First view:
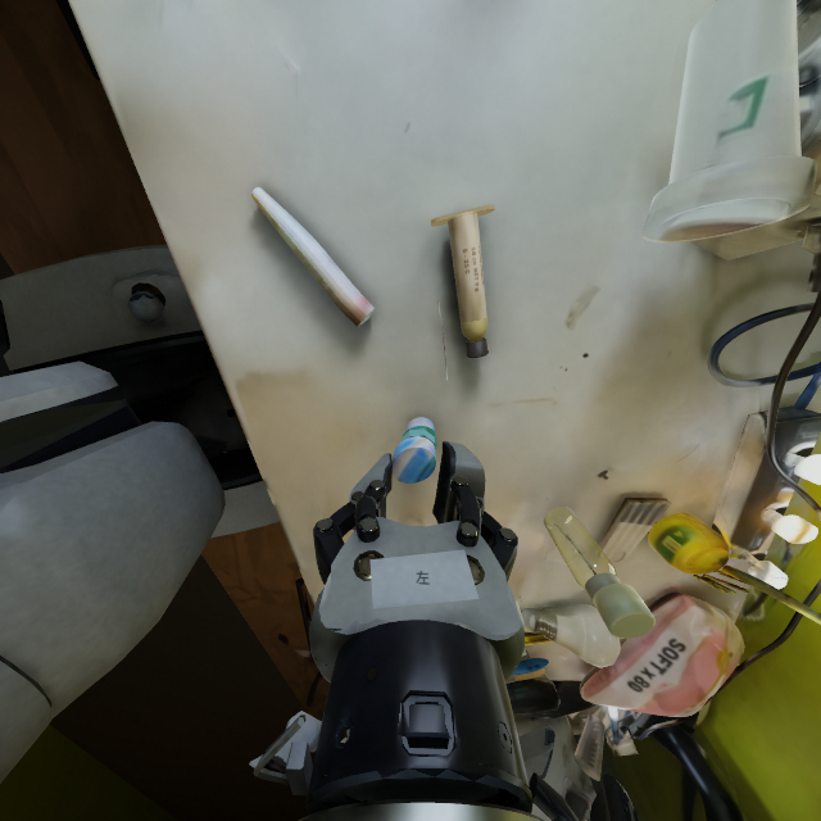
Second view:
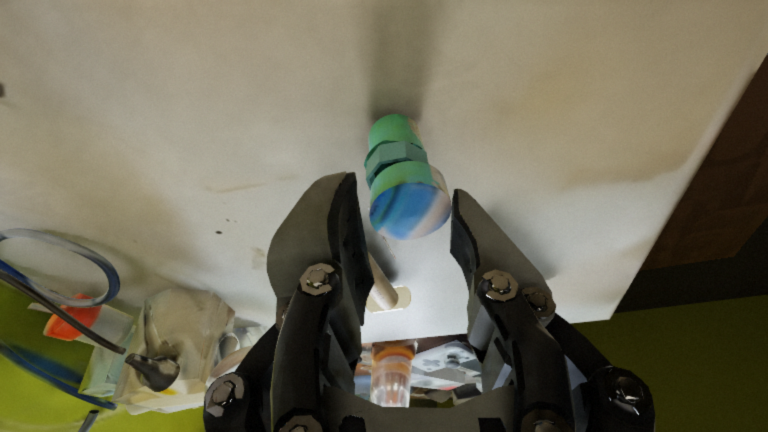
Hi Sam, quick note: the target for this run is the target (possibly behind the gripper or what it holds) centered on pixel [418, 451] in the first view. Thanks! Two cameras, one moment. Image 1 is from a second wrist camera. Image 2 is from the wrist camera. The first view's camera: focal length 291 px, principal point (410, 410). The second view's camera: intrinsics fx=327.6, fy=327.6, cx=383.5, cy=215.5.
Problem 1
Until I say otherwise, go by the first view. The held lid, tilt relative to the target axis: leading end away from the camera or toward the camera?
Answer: toward
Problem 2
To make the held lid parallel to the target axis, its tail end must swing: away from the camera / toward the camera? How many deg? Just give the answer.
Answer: toward, 5°
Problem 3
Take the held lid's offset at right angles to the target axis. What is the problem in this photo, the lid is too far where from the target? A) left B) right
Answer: A
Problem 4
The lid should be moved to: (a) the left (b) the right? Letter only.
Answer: b
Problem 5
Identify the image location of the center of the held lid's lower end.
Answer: (414, 454)
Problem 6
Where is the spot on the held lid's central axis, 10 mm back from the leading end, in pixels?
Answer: (414, 462)
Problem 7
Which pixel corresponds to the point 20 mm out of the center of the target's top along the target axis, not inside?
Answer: (419, 465)
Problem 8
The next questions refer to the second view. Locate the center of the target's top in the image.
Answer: (399, 183)
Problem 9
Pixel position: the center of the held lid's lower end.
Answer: (407, 192)
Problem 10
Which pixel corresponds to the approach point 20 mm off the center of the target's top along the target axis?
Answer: (400, 220)
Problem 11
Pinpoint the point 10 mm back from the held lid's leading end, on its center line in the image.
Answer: (408, 209)
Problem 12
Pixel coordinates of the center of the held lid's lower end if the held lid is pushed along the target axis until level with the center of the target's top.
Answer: (406, 183)
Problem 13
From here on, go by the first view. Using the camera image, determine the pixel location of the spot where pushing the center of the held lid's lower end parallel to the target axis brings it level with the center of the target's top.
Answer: (414, 450)
